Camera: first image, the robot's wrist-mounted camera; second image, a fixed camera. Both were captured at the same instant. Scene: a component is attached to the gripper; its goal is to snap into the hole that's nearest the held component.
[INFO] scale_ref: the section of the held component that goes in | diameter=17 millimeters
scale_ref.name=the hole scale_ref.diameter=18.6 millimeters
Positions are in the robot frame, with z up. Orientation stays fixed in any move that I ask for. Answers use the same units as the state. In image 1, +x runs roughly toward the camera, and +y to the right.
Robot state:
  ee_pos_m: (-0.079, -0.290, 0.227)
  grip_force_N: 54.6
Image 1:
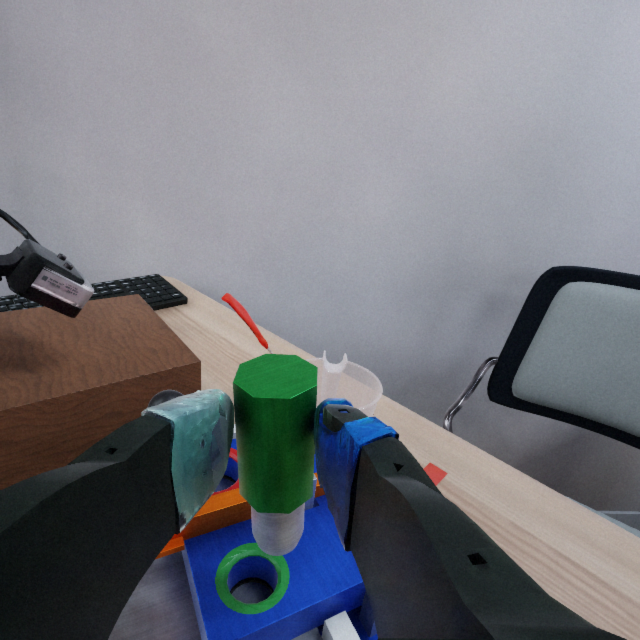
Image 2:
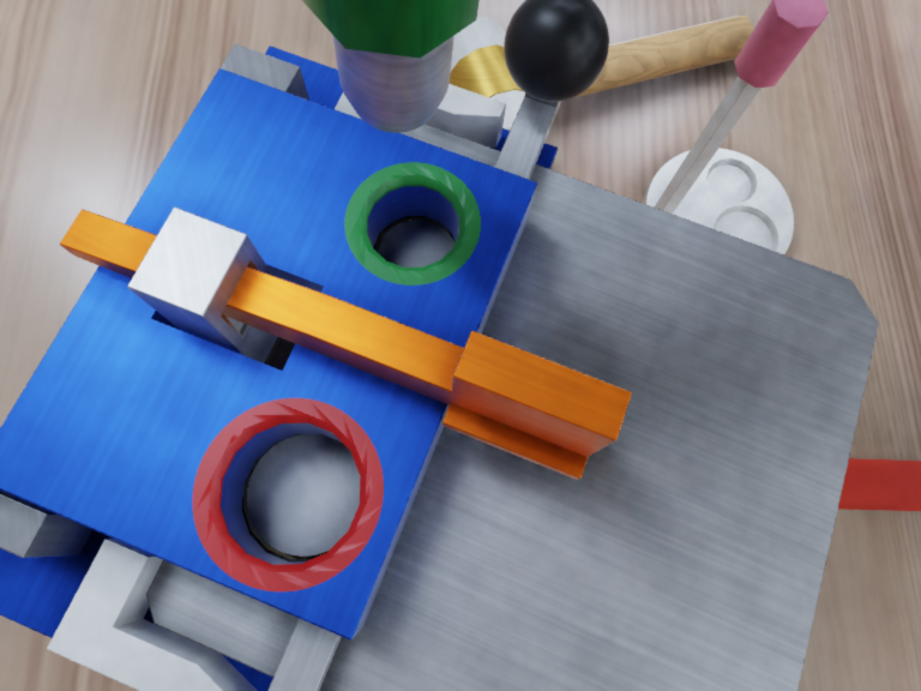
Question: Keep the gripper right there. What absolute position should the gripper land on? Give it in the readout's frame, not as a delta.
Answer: (-0.079, -0.290, 0.227)
